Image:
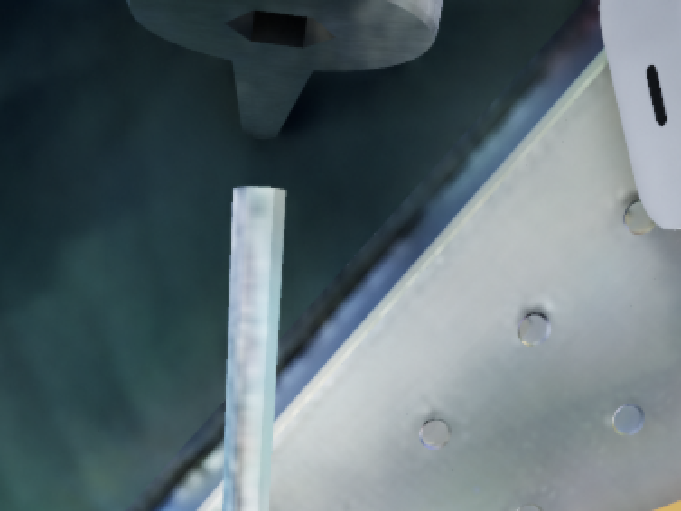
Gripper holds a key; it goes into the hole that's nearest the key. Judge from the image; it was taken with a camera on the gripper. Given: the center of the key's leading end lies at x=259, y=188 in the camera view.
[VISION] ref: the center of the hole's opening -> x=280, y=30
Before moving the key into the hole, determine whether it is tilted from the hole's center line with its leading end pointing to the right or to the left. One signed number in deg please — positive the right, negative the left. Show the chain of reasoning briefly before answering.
Leading end at x=259, y=188
30 mm back along its center line: x=247, y=462
If it were straight, that would be at x=227, y=462
The difference has a component of 19.4 px to the right
At about 8.52 px/mm, that's 19.4 / 8.52 = 2.3 mm
Its back end leans asin(2.3 / 30) = 4° that way, so its leading end points to the left
So: -4

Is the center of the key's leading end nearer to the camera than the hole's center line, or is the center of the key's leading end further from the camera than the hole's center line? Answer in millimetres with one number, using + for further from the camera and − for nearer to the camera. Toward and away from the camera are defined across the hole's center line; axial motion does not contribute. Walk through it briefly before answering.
Leading end at x=259, y=188, hole at x=280, y=30
Gap along the axis ≈ 14.9 mm
Pushed straight in, it lands at x=278, y=31
Its miss has a component of 1.2 px further from the camera
Scale that way ≈ 2.92 px/mm
Offset = 1.2 / 2.92 = 0.4 mm
So: 0.4

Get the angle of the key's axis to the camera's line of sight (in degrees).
86

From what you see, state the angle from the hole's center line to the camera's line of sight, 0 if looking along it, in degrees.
75
